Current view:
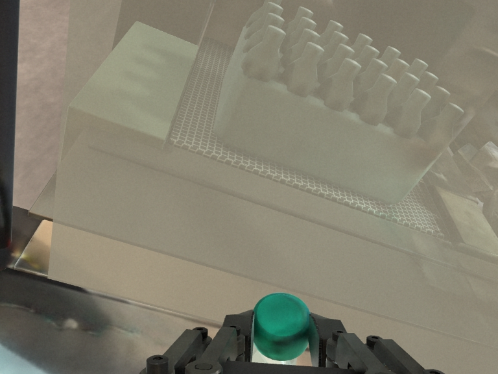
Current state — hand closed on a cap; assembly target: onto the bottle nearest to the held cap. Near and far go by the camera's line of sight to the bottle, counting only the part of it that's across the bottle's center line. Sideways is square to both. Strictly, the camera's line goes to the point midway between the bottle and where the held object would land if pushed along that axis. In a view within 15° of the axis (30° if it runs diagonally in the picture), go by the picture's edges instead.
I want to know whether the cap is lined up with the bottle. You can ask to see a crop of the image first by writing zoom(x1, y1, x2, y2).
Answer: zoom(220, 254, 340, 374)
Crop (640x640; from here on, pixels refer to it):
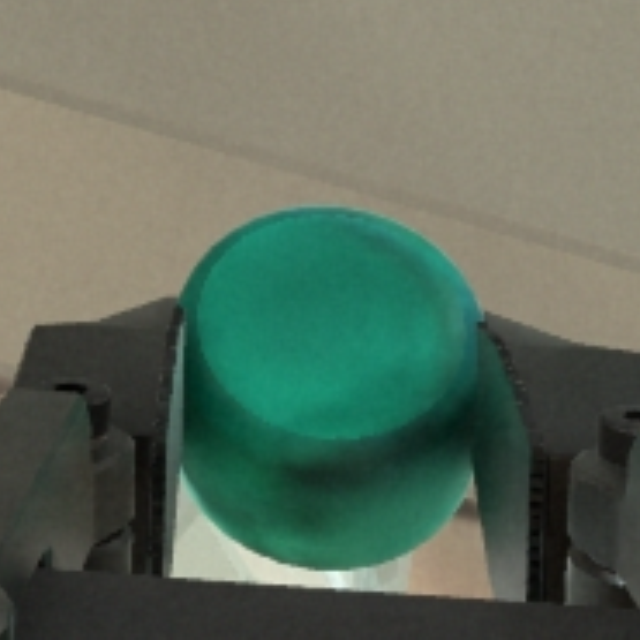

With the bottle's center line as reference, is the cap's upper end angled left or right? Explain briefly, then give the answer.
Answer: Bottom at [322, 431]
10 mm back along its center line: [327, 370]
If it were straight, that would be at [365, 378]
The difference has a component of 34.8 px left
At about 10.61 px/mm, that's 34.8 / 10.61 = 3.3 mm
Its upper end leans asin(3.3 / 10) = 19° that way, so its bottom points right
Answer: Left

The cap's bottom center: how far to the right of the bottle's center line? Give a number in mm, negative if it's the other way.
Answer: -3.3
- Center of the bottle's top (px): [308, 501]
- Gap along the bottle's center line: 7.8 mm
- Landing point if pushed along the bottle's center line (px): [291, 469]
